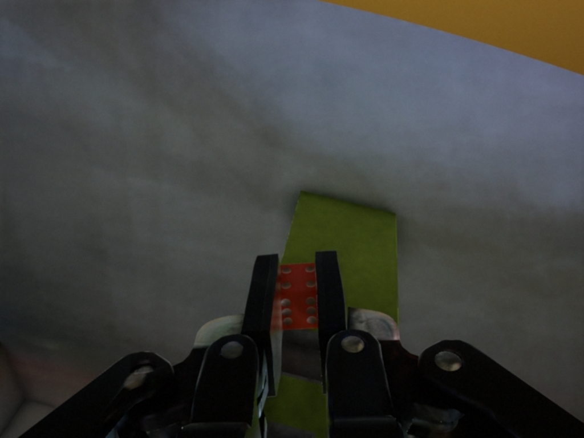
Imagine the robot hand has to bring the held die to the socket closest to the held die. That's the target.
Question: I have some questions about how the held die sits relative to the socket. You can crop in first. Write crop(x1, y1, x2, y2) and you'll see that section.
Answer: crop(190, 230, 390, 430)
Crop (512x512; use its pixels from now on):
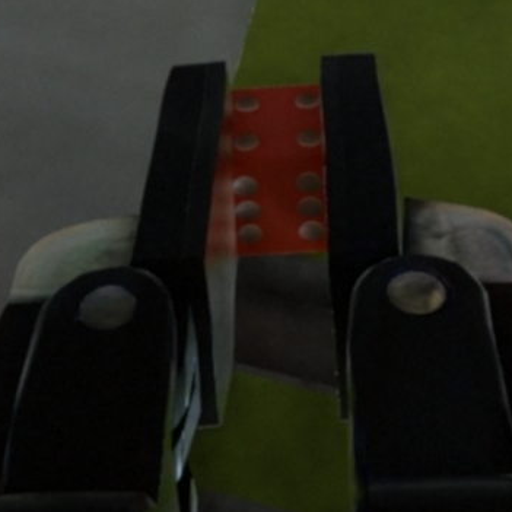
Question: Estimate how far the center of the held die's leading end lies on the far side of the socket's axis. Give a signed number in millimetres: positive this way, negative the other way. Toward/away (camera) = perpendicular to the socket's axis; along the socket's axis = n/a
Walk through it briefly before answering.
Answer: Leading end at (282, 214), socket at (293, 315)
Gap along the axis ≈ 15.2 mm
Pushed straight in, it lands at (261, 285)
Its miss has a component of 18.6 px farther from the camera
Scale that way ≈ 6.38 px/mm
Offset = 18.6 / 6.38 = 2.9 mm
=> 2.9
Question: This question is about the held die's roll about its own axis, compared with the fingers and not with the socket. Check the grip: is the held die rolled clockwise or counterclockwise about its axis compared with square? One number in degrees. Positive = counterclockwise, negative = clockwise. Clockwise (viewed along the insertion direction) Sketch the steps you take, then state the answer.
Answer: Across its leading end, its midline runs from (223, 217) to (341, 211)
Square in the fingers, that would run from (223, 216) to (341, 211)
So it's rolled about 1° counterclockwise
=> 1
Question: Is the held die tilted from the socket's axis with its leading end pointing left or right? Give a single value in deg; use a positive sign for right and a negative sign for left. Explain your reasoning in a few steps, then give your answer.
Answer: Leading end at (282, 214)
10 mm back along its center line: (276, 151)
If it were straight, that would be at (297, 161)
The difference has a component of 22.8 px left
At about 8.36 px/mm, that's 22.8 / 8.36 = 2.7 mm
Its rear end leans asin(2.7 / 10) = 16° that way, so its leading end points right
=> 16
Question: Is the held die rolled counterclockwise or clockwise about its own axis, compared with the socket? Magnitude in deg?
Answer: 9 deg counterclockwise
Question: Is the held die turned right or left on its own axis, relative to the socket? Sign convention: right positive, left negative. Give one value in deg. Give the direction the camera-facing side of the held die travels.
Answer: 9
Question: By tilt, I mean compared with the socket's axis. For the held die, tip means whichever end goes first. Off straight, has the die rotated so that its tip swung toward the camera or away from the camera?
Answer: Toward the camera
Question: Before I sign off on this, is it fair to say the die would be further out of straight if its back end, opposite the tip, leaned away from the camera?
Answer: Yes
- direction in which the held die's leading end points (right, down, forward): [0.07, 0.86, 0.50]
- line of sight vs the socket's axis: 35 deg
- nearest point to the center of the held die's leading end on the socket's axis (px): (316, 245)
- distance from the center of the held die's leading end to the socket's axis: 5.9 mm
